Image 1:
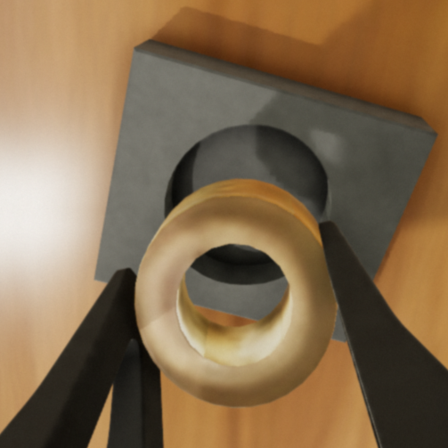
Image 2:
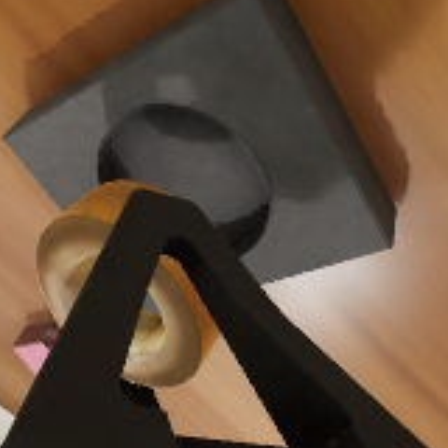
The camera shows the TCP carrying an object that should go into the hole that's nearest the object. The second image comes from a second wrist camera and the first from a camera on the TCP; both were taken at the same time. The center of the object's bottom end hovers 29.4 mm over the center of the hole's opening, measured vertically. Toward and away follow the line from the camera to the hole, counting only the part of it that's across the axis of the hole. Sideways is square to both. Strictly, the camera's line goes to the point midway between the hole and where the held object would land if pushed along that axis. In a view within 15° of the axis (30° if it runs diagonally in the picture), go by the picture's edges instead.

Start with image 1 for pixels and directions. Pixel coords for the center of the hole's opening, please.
(246, 210)

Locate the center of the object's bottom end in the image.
(236, 275)

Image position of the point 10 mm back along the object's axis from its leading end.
(230, 292)

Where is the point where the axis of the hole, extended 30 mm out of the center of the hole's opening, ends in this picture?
(239, 267)

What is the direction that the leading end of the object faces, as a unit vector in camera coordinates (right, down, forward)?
[0.08, -0.20, 0.98]

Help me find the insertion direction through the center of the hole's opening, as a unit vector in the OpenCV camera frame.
[0.04, -0.40, 0.92]

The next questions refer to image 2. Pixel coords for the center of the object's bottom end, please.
(150, 270)

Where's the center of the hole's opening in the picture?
(180, 192)

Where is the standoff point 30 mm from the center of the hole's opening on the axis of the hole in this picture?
(143, 263)

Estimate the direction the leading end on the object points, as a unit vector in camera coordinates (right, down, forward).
[0.47, -0.53, 0.71]

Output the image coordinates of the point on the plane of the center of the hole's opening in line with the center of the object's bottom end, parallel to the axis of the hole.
(185, 200)

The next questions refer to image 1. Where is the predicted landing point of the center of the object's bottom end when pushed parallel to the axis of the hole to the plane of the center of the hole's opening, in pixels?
(243, 218)

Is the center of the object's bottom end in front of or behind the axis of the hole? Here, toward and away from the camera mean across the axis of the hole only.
Behind

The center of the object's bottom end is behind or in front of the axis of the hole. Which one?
Behind

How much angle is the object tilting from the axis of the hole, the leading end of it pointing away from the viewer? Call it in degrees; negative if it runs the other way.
11

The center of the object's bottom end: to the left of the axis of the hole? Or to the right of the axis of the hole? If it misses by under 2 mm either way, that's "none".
none

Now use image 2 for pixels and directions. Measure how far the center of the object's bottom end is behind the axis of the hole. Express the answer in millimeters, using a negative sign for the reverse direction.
2

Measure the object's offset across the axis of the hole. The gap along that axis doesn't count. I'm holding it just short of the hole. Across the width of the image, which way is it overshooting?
To the right.

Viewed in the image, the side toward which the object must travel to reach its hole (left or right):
Left
